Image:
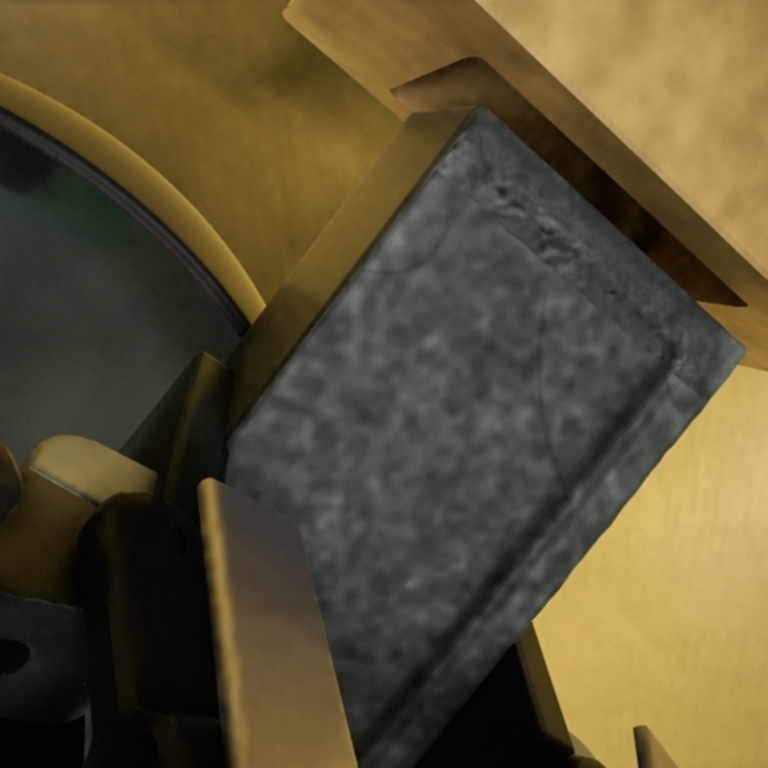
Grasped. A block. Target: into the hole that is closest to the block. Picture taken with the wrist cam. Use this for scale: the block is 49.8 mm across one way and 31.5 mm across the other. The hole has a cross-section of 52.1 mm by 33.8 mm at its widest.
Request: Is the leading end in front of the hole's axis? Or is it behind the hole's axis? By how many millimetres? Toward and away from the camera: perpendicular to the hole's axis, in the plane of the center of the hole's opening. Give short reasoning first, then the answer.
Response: Leading end at (576, 224), hole at (561, 194)
Gap along the axis ≈ 3.8 mm
Pushed straight in, it lands at (591, 201)
Its miss has a component of 10.6 px toward the viewer
Scale that way ≈ 2.27 px/mm
Offset = 10.6 / 2.27 = 4.7 mm
Answer: In front, 4.7 mm
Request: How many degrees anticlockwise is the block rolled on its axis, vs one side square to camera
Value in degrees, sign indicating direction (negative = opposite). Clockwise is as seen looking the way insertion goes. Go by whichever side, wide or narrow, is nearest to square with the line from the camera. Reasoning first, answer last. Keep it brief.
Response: Across its leading end, its midline runs from (444, 105) to (690, 327)
Square to the camera, that would run from (434, 117) to (722, 333)
So it's rolled about 24° clockwise
Answer: -24
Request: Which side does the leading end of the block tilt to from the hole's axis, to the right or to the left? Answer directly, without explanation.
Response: Right
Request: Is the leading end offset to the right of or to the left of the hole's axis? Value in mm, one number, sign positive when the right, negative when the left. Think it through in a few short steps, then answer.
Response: Leading end at (576, 224), hole at (561, 194)
Gap along the axis ≈ 3.8 mm
Pushed straight in, it lands at (591, 201)
Its miss has a component of 29.6 px to the right
Scale that way ≈ 7.08 px/mm
Offset = 29.6 / 7.08 = 4.2 mm
Answer: 4.2
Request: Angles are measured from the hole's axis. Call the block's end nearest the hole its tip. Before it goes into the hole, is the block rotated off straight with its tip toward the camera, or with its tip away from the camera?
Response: It's rotated with its tip toward the camera.
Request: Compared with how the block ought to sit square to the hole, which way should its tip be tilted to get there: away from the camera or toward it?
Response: Away from the camera
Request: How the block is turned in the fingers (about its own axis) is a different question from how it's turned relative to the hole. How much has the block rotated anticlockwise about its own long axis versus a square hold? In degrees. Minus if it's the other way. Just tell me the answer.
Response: 1
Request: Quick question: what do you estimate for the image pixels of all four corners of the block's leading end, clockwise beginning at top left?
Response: (412, 108), (486, 100), (757, 351), (637, 308)
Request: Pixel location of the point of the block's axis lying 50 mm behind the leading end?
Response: (357, 505)
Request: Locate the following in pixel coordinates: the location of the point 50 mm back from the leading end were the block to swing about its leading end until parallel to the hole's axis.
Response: (370, 521)
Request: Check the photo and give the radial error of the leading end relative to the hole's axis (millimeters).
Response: 6.3 mm
